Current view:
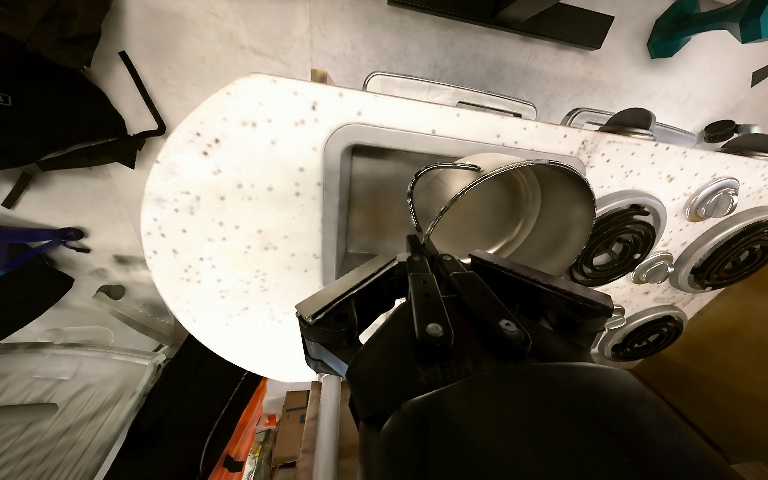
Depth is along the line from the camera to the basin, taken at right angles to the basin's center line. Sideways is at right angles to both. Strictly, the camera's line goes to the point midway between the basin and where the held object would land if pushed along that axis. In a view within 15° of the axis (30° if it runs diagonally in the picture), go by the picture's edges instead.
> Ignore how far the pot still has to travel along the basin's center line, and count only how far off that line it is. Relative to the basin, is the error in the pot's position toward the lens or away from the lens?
Toward the lens
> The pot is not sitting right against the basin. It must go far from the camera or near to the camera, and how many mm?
Far from the camera, by 12.2 mm.
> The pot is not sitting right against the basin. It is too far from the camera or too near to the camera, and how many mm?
Too near to the camera, by 12.2 mm.
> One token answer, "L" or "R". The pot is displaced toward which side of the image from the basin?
R
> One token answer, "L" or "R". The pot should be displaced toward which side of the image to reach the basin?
L
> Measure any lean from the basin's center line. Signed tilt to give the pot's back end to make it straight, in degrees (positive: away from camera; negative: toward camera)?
-2°
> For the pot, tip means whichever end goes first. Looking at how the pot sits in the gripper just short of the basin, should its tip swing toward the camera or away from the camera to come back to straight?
Its tip should swing 2° away from the camera.
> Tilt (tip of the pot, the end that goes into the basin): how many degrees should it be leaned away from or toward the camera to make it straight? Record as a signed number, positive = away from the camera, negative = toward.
2°
